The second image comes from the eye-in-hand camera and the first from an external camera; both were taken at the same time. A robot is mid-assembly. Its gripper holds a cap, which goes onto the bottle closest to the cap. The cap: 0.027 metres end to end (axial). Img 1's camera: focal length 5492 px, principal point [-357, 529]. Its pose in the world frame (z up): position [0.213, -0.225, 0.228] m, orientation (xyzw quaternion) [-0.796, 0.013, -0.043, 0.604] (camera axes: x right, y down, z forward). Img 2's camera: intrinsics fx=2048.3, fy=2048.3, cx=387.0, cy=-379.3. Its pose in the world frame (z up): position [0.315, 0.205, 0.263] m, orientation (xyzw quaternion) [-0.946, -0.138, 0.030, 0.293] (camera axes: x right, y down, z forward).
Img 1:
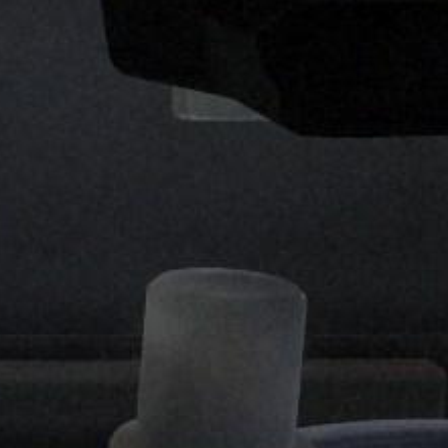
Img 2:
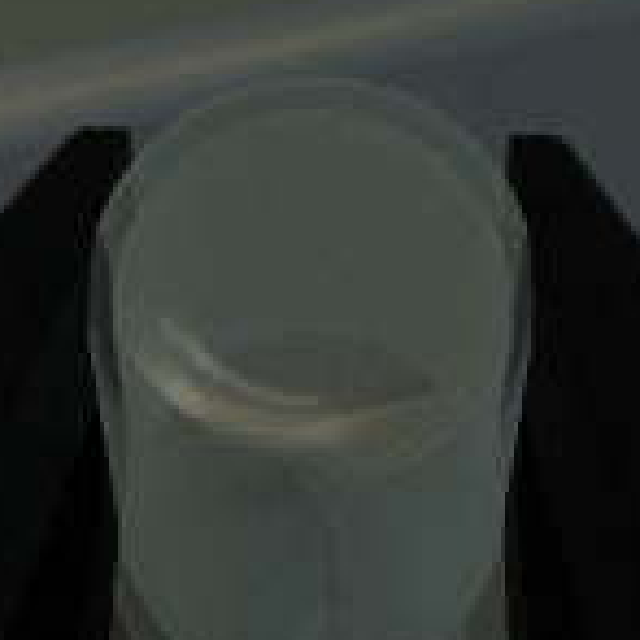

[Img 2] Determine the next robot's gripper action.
Swing the cap's top 11° down in the image, pivoting on its leading end. Shift the cap 5.8 mm left. Then slide it straight on.
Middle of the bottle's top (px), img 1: [227, 283]
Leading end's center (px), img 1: [299, 119]
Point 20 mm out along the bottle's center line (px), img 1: [247, 52]
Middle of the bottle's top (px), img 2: [218, 554]
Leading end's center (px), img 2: [311, 495]
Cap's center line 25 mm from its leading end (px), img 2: [312, 278]
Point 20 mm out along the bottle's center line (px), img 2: [201, 485]
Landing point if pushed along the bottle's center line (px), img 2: [313, 542]
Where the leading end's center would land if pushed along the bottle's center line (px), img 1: [285, 280]
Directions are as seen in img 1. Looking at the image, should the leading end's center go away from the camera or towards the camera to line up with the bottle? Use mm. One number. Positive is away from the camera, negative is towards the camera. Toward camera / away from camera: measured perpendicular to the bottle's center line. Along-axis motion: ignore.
-3.3
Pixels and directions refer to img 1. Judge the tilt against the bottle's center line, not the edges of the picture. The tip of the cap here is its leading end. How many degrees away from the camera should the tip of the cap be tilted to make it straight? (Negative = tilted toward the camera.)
10°
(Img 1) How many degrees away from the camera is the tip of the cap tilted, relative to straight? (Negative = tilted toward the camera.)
-10°
